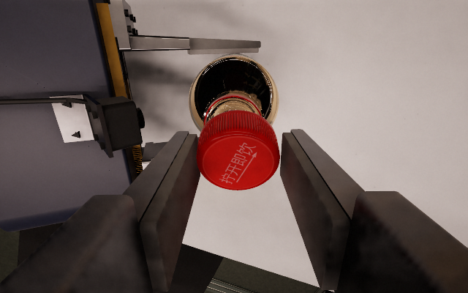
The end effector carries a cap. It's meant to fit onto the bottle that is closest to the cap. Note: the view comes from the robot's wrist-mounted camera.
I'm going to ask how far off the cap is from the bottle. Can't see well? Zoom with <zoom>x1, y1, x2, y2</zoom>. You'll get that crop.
<zoom>160, 50, 300, 190</zoom>
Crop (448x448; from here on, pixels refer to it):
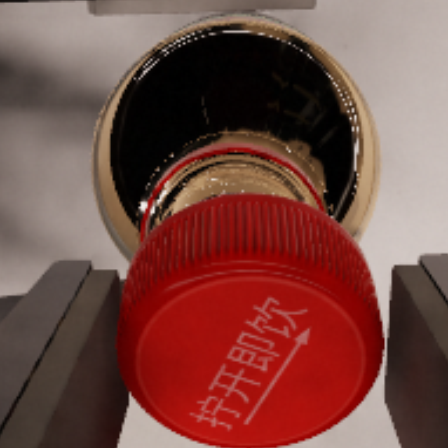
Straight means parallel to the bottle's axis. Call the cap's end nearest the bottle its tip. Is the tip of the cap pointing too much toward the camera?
Yes
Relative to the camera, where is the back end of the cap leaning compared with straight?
Away from the camera
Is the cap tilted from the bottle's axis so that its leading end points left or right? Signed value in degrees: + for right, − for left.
0
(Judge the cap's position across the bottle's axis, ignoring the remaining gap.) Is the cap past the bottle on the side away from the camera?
No
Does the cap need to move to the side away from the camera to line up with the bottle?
Yes
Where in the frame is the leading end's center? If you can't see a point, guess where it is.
(248, 297)
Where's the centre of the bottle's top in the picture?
(234, 267)
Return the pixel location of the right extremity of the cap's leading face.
(371, 297)
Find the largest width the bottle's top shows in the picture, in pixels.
173 px
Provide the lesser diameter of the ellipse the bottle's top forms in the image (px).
162 px
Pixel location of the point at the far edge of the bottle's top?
(234, 345)
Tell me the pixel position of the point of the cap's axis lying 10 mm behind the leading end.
(250, 353)
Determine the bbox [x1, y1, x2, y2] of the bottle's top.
[148, 182, 321, 344]
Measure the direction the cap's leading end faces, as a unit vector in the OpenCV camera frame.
[-0.01, -0.62, 0.78]
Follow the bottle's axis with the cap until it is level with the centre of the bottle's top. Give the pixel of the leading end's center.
(247, 249)
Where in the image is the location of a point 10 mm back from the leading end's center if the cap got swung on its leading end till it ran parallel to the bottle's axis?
(249, 332)
